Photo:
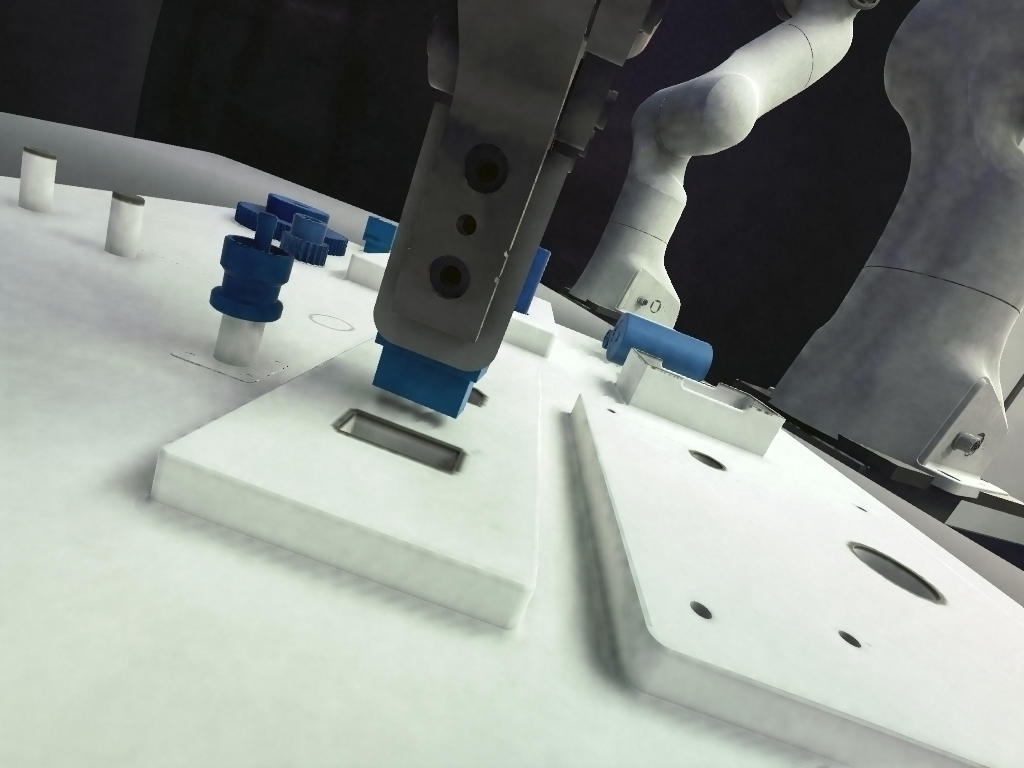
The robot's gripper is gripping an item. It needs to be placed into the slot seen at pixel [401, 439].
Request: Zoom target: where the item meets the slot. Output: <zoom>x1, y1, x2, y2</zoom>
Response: <zoom>240, 320, 480, 560</zoom>
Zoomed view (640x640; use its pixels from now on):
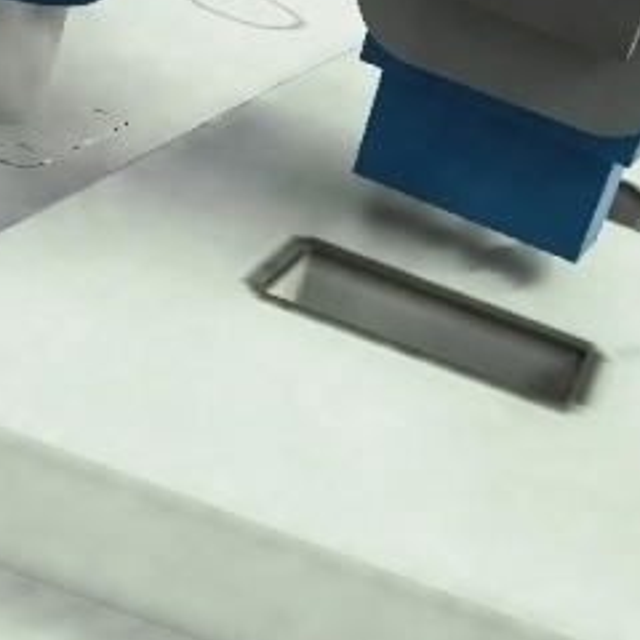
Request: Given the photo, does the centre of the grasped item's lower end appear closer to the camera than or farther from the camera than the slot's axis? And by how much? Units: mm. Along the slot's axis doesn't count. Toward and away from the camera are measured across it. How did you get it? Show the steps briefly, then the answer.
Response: Bottom at [477, 207], slot at [431, 319]
Gap along the axis ≈ 3.1 mm
Pushed straight in, it lands at [465, 243]
Its miss has a component of 81.8 px farther from the camera
Scale that way ≈ 5.85 px/mm
Offset = 81.8 / 5.85 = 14.0 mm
Answer: Farther, 14.0 mm
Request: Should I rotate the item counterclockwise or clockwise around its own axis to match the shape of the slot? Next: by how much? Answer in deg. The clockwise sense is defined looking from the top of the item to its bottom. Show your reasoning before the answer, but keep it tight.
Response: Across its bottom, its midline runs from [368, 162] to [587, 252]
Matched to the slot, that would run from [365, 164] to [589, 249]
So it's rolled about 4° clockwise
Answer: Counterclockwise, 4°
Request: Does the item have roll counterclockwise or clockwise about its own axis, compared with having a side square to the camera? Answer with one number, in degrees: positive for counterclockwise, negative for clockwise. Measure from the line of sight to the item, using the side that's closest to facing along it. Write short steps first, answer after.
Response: Across its bottom, its midline runs from [368, 162] to [587, 252]
Square to the camera, that would run from [361, 168] to [590, 244]
So it's rolled about 11° clockwise
Answer: -11
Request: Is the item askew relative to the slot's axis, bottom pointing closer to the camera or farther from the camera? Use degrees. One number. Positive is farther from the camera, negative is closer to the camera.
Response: 0
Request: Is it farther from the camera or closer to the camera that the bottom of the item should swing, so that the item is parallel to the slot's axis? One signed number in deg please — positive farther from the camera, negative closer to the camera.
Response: 0
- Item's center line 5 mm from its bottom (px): [498, 147]
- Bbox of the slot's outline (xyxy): [258, 242, 587, 402]
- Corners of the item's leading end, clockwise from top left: [351, 172], [384, 152], [597, 240], [577, 266]
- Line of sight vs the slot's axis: 64°
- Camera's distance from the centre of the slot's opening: 8.7 cm
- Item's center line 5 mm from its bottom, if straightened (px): [498, 147]
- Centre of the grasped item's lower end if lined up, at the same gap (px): [446, 277]
